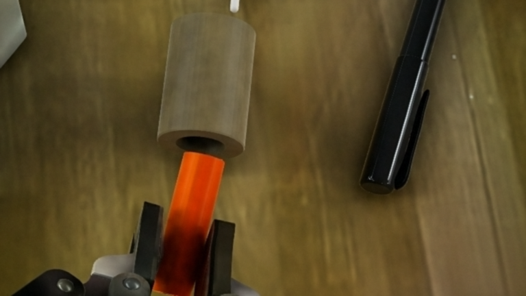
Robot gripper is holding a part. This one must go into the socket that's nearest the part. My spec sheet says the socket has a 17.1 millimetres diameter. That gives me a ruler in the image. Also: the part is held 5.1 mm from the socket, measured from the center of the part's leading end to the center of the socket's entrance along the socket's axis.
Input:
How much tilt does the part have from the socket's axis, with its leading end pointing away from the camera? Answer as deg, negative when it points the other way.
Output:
-10.3
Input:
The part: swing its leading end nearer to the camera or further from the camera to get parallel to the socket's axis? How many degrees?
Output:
10.3° further
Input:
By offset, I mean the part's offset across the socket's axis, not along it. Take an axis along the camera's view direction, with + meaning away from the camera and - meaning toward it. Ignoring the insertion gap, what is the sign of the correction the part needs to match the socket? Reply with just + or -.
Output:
+
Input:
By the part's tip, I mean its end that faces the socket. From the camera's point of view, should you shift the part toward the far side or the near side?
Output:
The far side
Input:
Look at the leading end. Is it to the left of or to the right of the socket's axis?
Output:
right
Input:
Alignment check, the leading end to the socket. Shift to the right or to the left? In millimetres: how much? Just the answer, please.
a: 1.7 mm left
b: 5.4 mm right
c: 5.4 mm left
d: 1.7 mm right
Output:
a
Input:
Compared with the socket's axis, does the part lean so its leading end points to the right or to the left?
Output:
right
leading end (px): (204, 157)
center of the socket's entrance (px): (200, 145)
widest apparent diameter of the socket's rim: 51 px
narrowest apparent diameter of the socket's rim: 17 px
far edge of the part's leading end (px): (204, 160)
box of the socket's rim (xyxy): [175, 136, 225, 153]
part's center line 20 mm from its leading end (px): (190, 215)
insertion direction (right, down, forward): [0.09, -0.94, 0.33]
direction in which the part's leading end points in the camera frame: [0.23, -0.96, 0.16]
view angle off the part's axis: 81.7°
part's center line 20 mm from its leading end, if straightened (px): (198, 214)
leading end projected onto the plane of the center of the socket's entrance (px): (206, 142)
